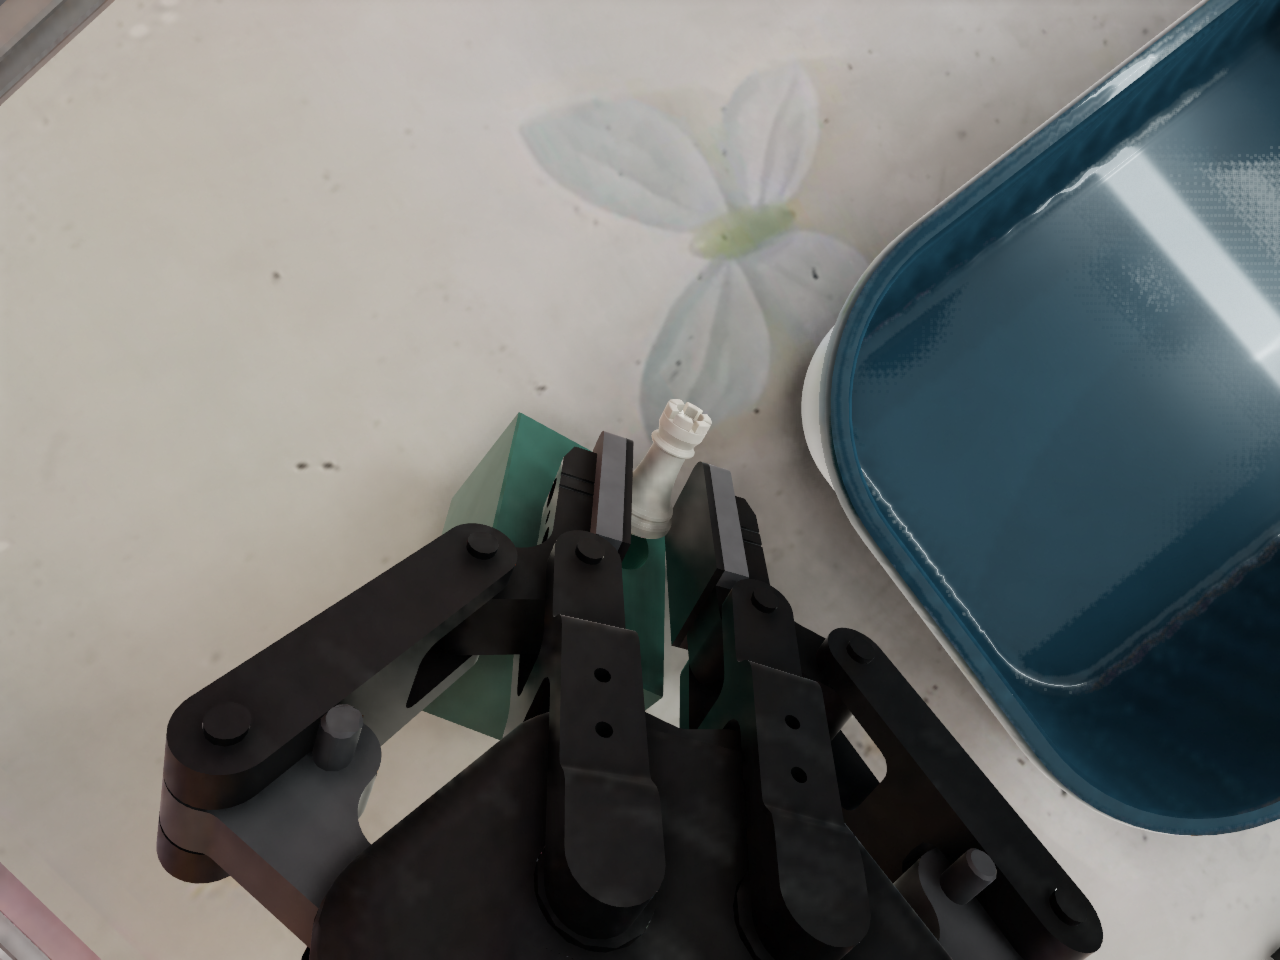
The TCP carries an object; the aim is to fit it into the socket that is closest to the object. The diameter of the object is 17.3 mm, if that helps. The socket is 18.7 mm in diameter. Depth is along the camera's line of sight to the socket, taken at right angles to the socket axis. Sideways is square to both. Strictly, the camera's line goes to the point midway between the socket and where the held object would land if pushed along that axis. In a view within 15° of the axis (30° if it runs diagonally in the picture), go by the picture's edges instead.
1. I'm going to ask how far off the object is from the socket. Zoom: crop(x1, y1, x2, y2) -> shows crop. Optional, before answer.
crop(520, 310, 810, 600)
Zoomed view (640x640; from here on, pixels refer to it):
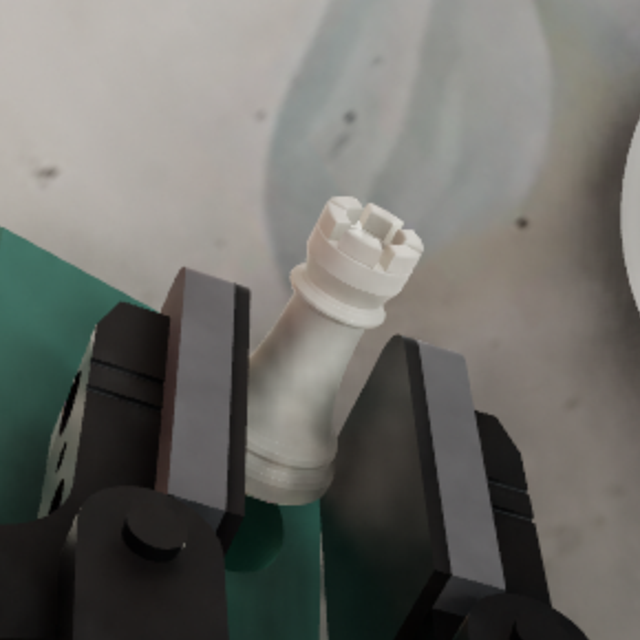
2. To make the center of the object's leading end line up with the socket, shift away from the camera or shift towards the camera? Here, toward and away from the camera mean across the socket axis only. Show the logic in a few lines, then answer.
Leading end at (250, 455), socket at (212, 498)
Gap along the axis ≈ 9.6 mm
Pushed straight in, it lands at (198, 506)
Its miss has a component of 15.9 px towards the camera
Scale that way ≈ 5.81 px/mm
Offset = 15.9 / 5.81 = 2.7 mm
=> Away
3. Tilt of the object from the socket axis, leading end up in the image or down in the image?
Down
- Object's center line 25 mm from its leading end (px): (358, 257)
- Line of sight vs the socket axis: 52 degrees
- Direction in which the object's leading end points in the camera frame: [-0.43, 0.79, 0.44]
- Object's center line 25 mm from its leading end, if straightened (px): (398, 307)
